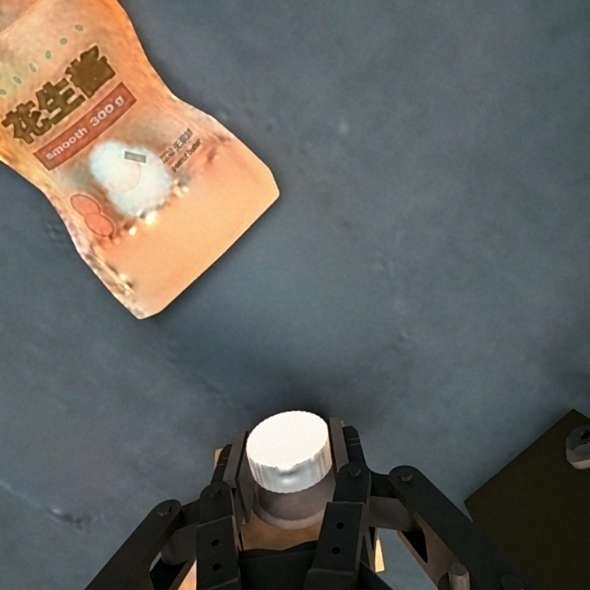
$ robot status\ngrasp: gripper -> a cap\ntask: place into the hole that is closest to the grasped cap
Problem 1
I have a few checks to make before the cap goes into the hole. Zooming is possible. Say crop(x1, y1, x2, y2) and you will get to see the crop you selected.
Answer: crop(230, 390, 430, 590)
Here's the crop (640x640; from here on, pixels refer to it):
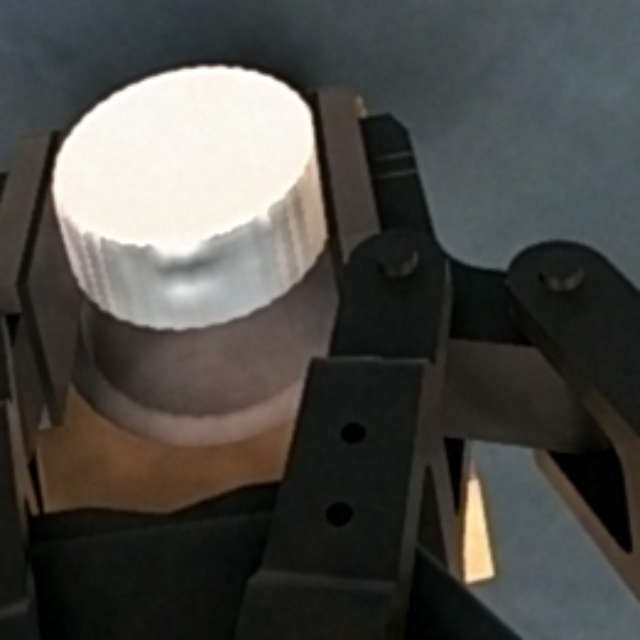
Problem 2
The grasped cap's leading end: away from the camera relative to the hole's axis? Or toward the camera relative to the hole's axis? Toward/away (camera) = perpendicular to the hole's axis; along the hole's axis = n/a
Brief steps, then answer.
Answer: Leading end at (201, 224), hole at (214, 285)
Gap along the axis ≈ 17.0 mm
Pushed straight in, it lands at (222, 301)
Its miss has a component of 17.4 px toward the camera
Scale that way ≈ 5.49 px/mm
Offset = 17.4 / 5.49 = 3.2 mm
Answer: Toward
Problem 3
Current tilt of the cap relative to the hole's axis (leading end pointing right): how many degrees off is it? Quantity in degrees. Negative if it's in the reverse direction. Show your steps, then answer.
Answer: Leading end at (201, 224)
10 mm back along its center line: (188, 169)
If it were straight, that would be at (187, 176)
The difference has a component of 3.0 px right
At about 6.96 px/mm, that's 3.0 / 6.96 = 0.4 mm
Its back end leans asin(0.4 / 10) = 2° that way, so its leading end points left
Answer: -2
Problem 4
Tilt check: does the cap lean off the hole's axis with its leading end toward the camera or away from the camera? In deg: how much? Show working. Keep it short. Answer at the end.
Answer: Leading end at (201, 224)
10 mm back along its center line: (188, 169)
If it were straight, that would be at (187, 176)
The difference has a component of 7.1 px away from the camera
At about 5.28 px/mm, that's 7.1 / 5.28 = 1.3 mm
Its back end leans asin(1.3 / 10) = 7° that way, so its leading end points toward the camera
Answer: 7° toward
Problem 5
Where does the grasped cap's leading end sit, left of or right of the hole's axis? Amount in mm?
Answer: 0.5 mm right
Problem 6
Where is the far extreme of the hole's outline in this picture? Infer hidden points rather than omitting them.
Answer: (185, 183)
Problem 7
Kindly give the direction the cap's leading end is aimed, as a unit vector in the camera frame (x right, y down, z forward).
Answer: [0.18, 0.93, 0.32]
